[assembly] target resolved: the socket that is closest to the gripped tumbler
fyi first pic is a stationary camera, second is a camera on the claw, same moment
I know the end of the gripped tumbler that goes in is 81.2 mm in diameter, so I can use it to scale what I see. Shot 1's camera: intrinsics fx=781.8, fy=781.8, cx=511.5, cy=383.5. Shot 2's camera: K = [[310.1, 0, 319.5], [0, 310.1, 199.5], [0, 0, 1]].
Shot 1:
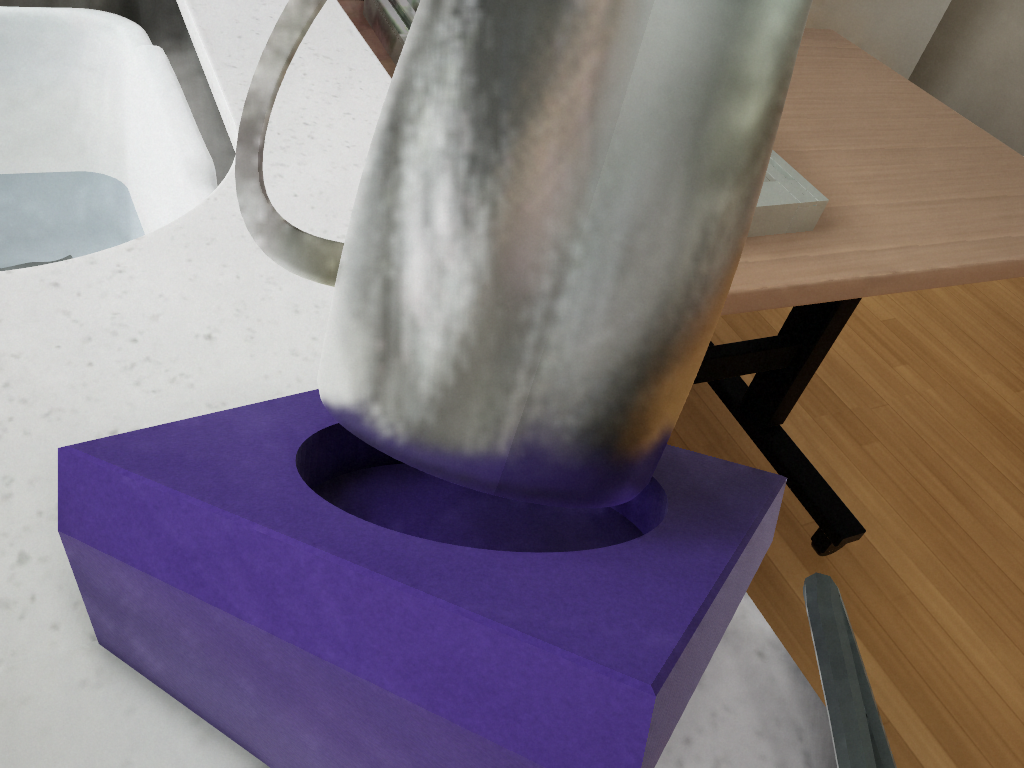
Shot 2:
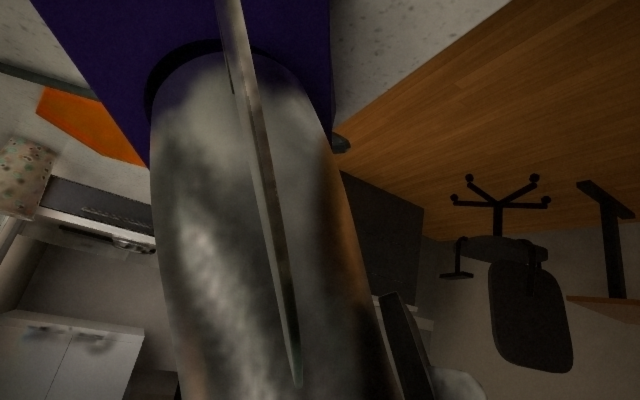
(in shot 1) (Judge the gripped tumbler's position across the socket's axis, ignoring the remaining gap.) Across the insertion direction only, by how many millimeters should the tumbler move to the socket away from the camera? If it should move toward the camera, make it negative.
-5.8 mm
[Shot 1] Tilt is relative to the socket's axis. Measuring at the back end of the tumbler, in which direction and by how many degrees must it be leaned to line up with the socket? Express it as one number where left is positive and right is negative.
+9.4°
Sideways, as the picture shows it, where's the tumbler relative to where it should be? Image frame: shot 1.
Too far left
